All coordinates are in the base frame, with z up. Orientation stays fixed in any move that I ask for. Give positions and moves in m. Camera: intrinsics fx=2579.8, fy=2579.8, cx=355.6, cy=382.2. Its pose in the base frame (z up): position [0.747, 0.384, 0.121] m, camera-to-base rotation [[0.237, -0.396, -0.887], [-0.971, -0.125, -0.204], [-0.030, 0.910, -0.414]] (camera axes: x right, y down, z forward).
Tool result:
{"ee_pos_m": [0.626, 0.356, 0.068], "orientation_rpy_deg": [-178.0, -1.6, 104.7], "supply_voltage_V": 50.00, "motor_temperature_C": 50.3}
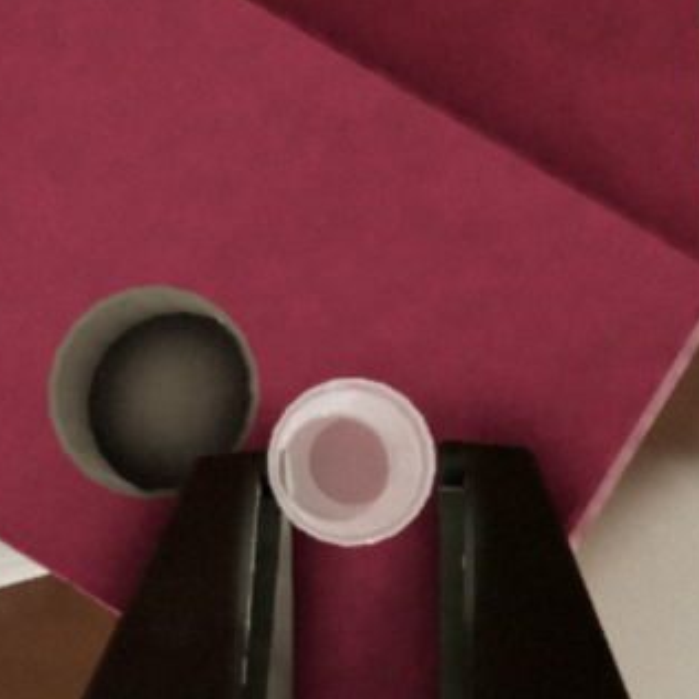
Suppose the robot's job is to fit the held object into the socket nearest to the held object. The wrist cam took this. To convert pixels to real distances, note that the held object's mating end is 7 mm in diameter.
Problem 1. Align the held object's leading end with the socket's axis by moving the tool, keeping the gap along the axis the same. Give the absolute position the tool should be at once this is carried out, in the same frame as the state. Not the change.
[0.624, 0.366, 0.064]
